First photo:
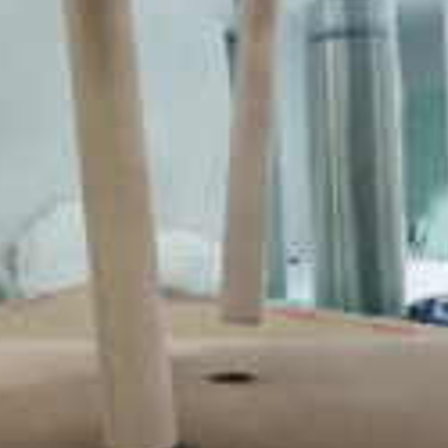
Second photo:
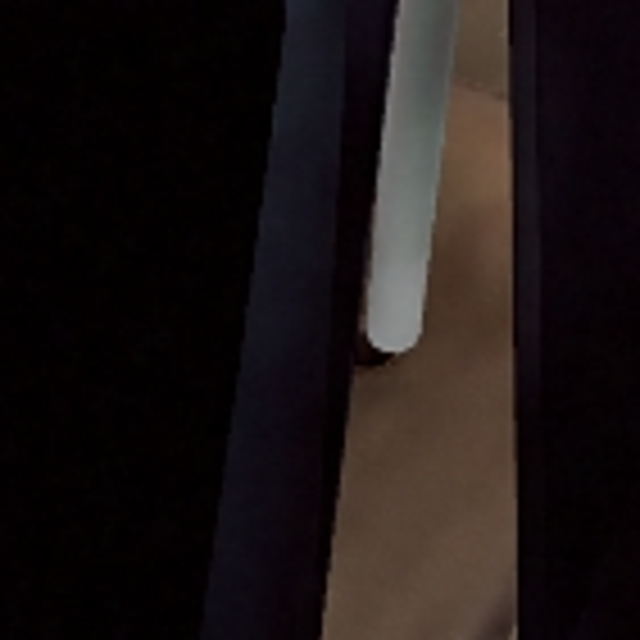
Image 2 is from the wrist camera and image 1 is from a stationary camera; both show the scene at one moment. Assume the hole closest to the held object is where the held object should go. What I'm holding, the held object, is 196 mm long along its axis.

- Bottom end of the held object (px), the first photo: x=241, y=324
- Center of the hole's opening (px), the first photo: x=230, y=378
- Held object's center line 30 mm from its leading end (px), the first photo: x=257, y=47
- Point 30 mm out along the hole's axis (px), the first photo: x=219, y=69
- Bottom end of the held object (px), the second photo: x=392, y=332
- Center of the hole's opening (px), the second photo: x=370, y=347
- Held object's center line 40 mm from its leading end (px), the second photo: x=423, y=32
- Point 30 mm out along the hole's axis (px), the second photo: x=333, y=92
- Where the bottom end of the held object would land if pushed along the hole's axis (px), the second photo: x=397, y=369
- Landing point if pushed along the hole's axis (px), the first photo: x=242, y=371

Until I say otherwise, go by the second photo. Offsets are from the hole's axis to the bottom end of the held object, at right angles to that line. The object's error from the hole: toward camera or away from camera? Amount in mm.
Toward camera, 2.9 mm.

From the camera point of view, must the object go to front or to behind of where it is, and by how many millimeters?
To behind, 2.9 mm

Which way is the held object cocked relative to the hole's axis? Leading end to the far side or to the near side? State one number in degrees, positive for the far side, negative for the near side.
12

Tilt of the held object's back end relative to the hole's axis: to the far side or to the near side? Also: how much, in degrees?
Near side, 12 deg

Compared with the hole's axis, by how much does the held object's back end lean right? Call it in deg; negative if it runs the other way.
7

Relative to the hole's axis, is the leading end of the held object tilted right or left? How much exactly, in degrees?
Left, 7 deg
